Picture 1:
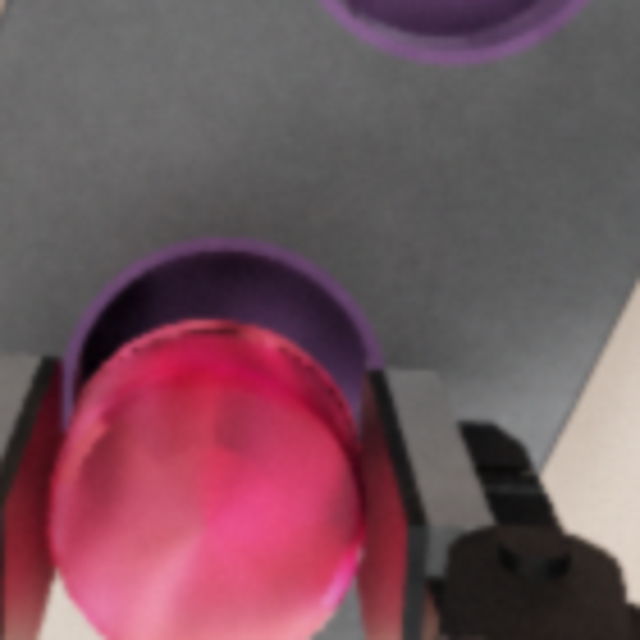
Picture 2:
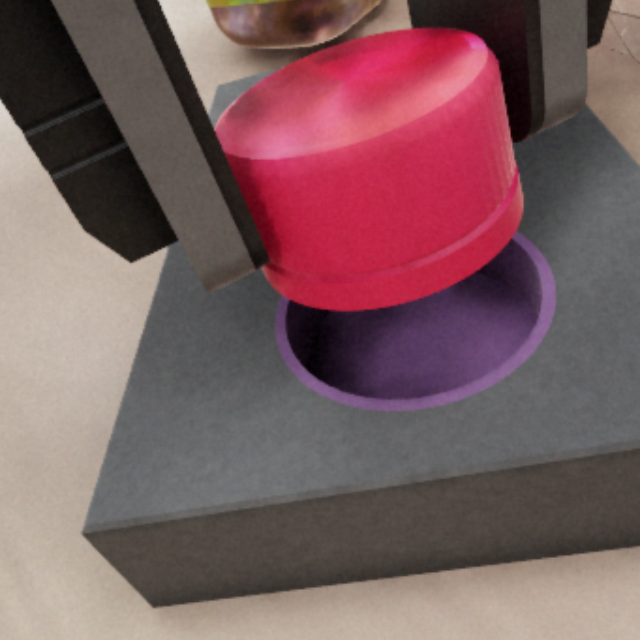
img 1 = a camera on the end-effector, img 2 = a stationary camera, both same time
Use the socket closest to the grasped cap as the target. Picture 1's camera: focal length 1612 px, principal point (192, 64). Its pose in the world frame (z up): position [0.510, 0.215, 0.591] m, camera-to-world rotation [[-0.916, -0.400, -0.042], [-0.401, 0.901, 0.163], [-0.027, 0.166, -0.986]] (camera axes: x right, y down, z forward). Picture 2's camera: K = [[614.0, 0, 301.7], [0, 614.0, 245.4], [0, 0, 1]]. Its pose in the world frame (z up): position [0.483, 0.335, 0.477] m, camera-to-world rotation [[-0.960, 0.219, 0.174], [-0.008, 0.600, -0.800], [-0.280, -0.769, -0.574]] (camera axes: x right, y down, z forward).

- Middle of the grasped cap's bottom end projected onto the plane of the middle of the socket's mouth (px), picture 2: (407, 305)
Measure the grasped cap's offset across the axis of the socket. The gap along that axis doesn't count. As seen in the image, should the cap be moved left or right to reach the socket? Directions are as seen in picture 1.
Right
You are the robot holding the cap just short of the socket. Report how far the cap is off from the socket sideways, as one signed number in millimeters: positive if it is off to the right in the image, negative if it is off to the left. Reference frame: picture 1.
-1.0 mm
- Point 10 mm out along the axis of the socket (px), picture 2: (391, 233)
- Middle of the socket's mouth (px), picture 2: (406, 294)
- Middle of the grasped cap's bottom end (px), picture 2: (385, 220)
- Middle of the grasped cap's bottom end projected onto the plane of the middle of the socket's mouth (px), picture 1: (212, 414)
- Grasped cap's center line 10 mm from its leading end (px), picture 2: (362, 142)
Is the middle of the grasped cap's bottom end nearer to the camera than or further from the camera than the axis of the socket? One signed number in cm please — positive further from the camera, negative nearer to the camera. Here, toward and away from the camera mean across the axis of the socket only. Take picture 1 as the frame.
0.20
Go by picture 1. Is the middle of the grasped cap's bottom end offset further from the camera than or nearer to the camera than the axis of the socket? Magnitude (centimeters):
0.20 cm further
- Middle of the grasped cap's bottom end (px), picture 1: (210, 465)
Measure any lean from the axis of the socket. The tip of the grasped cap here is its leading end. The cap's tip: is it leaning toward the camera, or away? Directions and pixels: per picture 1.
away
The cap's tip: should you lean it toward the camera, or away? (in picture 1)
toward
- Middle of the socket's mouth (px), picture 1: (222, 397)
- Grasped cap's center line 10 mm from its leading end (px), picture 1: (208, 502)
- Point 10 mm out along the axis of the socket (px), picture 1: (221, 433)
